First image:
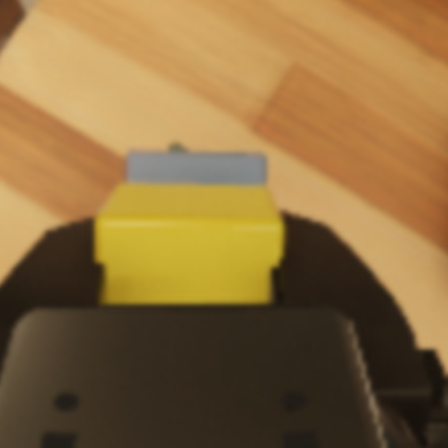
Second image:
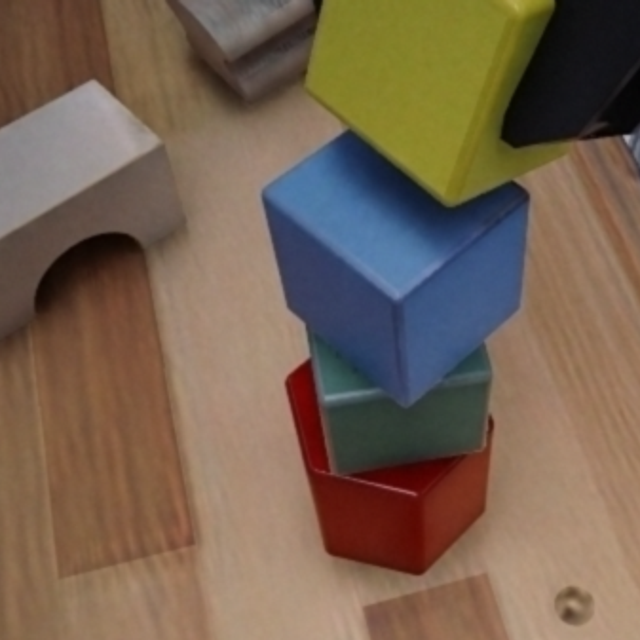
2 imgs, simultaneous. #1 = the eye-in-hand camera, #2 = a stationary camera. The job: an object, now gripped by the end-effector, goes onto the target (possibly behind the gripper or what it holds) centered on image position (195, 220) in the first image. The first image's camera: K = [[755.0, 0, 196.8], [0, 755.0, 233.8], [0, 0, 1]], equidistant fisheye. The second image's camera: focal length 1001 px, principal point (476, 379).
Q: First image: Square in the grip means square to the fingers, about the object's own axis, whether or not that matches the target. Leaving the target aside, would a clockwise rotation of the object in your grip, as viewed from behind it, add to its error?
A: Yes
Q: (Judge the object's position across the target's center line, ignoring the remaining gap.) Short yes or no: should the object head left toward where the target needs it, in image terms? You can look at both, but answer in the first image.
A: No
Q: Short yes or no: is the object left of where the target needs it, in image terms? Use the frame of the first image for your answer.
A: Yes
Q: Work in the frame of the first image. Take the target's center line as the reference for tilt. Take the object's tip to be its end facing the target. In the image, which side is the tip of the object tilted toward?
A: Right
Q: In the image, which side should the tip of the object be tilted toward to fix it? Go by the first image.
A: Left
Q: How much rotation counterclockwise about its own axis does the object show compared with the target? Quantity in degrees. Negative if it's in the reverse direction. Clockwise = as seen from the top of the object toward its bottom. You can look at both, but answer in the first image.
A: 0.1
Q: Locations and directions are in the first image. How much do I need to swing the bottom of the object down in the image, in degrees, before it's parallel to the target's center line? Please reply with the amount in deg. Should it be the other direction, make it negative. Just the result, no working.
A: 19.5
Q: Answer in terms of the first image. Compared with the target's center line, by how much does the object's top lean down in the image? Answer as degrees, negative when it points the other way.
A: 19.5
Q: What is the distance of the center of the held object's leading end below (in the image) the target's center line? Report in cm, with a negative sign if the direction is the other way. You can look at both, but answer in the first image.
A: 0.8
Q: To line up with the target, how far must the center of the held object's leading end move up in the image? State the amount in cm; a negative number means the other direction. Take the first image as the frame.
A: 0.8
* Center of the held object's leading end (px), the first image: (191, 258)
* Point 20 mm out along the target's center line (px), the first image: (197, 208)
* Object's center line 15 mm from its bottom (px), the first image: (188, 282)
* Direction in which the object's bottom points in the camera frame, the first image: [0.03, -0.24, 0.97]
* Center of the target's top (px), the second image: (396, 189)
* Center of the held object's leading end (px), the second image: (439, 126)
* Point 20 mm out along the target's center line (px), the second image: (395, 86)
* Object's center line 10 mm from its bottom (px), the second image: (460, 66)
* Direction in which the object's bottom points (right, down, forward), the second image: [-0.32, 0.66, 0.68]
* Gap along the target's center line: 0.8 cm
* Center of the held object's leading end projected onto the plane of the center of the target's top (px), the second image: (438, 163)
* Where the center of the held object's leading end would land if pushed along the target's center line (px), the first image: (191, 261)
